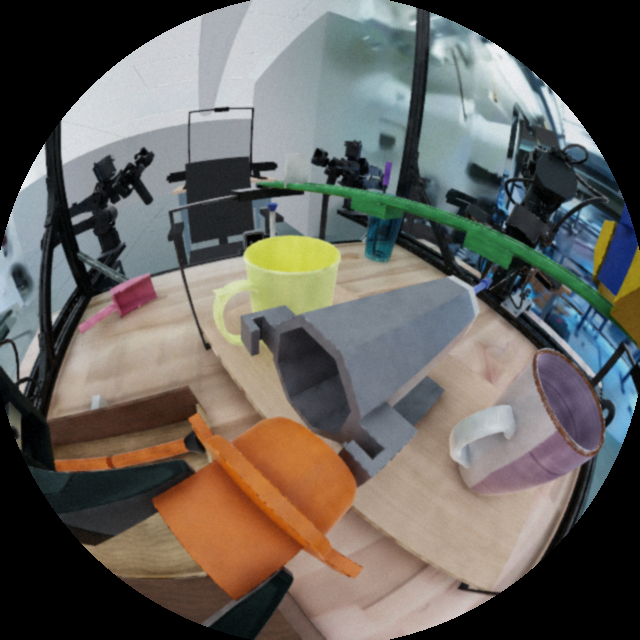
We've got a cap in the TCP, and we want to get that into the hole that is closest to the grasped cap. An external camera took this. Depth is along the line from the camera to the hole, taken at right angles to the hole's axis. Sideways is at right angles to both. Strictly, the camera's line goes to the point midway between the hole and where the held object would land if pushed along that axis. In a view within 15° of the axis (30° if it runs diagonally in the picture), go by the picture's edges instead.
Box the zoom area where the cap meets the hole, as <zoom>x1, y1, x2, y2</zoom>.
<zoom>110, 290, 460, 640</zoom>
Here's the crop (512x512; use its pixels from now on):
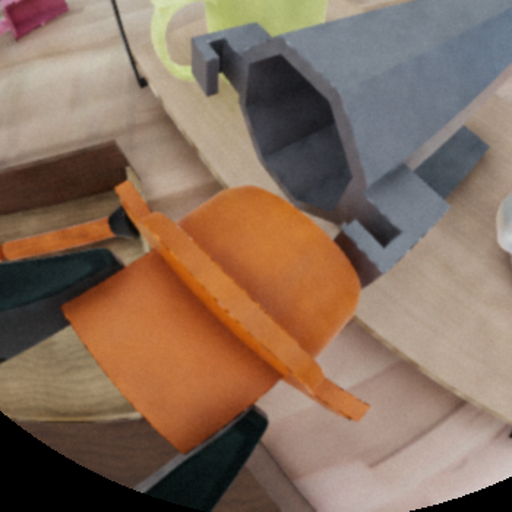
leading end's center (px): (290, 249)
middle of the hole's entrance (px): (288, 136)
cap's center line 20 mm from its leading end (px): (221, 310)
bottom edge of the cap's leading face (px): (343, 304)
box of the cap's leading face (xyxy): [232, 182, 363, 304]
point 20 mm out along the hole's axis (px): (216, 169)
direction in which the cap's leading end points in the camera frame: [0.63, -0.32, 0.71]
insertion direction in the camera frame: [0.77, -0.23, 0.60]
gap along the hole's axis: 14.8 mm
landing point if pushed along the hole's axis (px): (341, 216)
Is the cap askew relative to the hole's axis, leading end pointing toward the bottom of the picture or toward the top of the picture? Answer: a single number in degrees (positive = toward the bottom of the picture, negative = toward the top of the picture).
-10
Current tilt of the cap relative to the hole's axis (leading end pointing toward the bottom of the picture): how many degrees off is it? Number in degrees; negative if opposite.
-10
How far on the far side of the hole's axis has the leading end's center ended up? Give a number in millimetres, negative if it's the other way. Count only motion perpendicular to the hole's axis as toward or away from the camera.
-1.9
